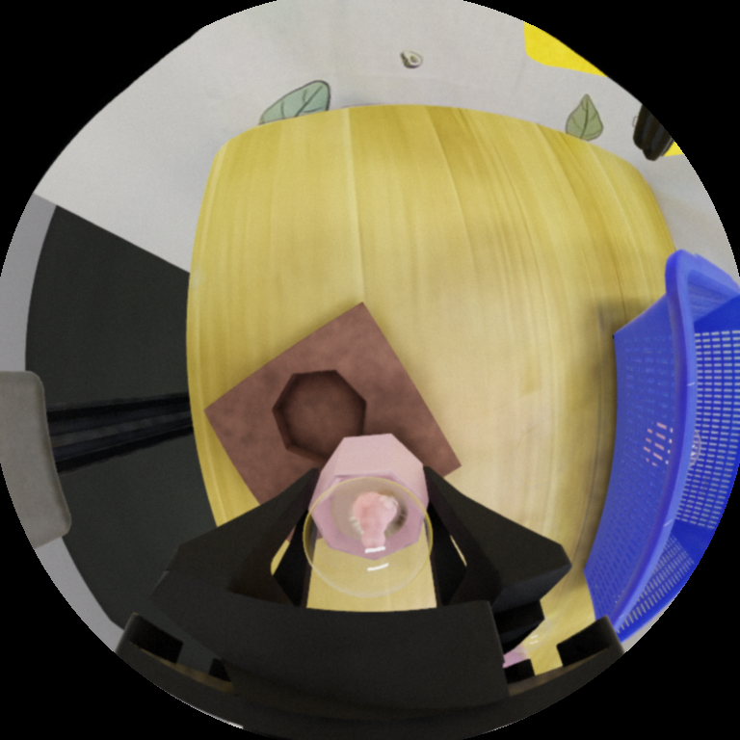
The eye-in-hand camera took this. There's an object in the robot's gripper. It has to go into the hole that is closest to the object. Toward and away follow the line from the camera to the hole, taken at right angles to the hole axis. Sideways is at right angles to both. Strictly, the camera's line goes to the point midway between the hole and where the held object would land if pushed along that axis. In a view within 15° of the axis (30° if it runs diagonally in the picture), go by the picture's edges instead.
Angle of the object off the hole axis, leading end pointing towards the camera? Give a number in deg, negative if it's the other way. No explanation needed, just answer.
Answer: +3

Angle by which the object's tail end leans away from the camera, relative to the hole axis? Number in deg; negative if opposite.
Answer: +3

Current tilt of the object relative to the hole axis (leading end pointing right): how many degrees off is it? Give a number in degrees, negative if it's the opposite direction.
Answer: -2

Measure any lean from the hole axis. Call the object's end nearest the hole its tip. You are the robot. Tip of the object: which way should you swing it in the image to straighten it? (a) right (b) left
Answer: a
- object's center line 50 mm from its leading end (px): (369, 547)

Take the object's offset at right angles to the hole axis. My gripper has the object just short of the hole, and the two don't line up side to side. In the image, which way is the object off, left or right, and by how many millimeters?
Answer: Right, 38 mm

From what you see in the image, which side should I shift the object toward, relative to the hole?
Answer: The left

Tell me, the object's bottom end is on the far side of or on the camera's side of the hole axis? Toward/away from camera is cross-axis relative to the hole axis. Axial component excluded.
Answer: far side
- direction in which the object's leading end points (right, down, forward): [0.02, -0.07, 1.00]
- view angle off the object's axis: 27°
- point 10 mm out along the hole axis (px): (313, 420)
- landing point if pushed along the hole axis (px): (373, 466)
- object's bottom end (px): (372, 478)
